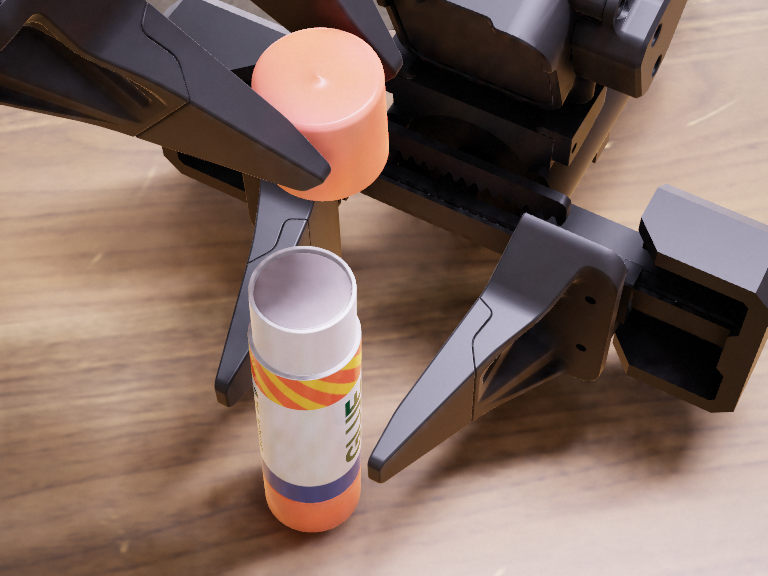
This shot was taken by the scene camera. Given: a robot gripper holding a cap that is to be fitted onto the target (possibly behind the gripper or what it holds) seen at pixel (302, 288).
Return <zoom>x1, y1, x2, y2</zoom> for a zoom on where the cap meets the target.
<zoom>60, 0, 530, 470</zoom>
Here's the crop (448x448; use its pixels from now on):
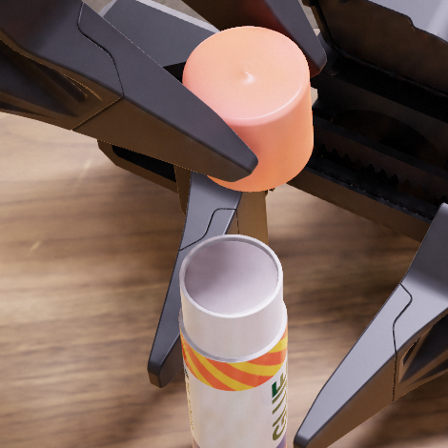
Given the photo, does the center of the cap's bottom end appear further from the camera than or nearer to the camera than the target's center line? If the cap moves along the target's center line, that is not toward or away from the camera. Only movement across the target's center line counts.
Further
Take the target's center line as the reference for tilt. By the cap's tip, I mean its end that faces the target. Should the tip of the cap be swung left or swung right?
It should be swung left.
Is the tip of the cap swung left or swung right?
It's swung right.
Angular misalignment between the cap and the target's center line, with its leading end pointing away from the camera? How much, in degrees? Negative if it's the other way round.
+5
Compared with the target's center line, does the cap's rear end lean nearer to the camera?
Yes
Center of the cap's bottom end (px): [253, 141]
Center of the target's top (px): [230, 274]
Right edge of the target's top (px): [283, 272]
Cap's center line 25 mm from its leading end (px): [245, 72]
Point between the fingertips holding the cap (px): [284, 115]
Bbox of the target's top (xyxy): [179, 234, 282, 317]
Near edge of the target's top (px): [232, 317]
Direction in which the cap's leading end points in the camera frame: [0.03, 0.51, 0.86]
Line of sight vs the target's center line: 36°
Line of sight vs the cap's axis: 36°
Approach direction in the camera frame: [-0.01, 0.59, 0.81]
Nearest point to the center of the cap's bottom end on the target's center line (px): [226, 193]
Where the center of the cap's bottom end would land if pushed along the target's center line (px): [255, 224]
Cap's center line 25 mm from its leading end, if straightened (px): [251, 63]
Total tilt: 6°
